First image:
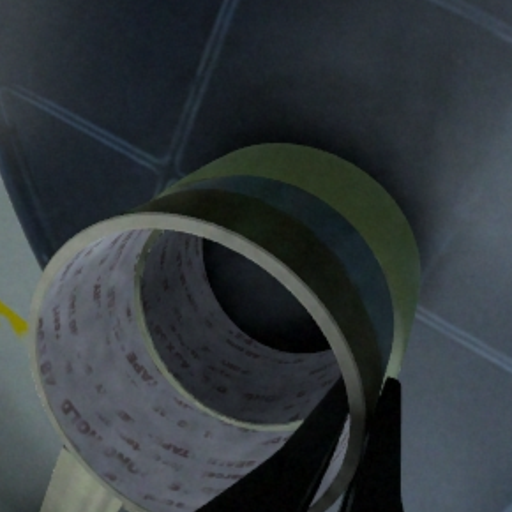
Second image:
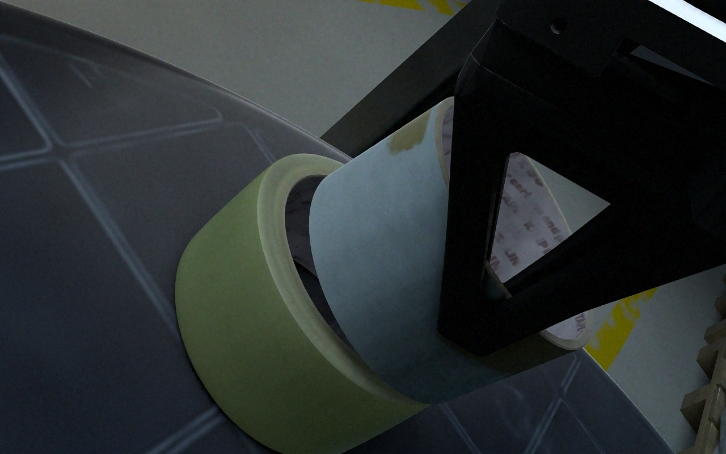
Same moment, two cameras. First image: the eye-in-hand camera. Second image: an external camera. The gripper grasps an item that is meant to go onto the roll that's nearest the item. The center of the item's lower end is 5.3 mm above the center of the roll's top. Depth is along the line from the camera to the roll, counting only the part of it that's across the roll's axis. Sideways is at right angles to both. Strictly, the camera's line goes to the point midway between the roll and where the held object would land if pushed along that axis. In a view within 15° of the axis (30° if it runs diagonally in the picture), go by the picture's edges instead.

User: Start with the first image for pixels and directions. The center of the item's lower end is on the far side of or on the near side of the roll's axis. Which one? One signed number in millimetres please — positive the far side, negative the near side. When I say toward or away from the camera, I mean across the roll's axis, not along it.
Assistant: -8.1

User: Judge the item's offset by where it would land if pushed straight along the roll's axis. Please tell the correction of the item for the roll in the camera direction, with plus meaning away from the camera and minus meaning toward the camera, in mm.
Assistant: +8.1 mm

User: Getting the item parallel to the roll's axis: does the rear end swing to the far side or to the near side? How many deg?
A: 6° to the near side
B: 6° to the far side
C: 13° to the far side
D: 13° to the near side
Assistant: B
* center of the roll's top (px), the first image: [245, 329]
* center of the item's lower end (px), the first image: [249, 318]
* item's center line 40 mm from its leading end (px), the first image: [191, 382]
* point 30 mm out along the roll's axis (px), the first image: [204, 383]
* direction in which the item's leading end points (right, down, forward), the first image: [0.35, -0.27, 0.90]
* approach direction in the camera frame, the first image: [0.37, -0.37, 0.85]
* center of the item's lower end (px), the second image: [396, 281]
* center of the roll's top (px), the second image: [372, 269]
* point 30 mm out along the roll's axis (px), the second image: [436, 222]
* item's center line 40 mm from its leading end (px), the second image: [496, 229]
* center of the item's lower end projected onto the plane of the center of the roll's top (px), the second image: [386, 288]
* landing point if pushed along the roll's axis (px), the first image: [255, 310]

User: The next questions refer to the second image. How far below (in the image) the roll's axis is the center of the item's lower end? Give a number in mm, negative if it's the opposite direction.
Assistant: +8.1
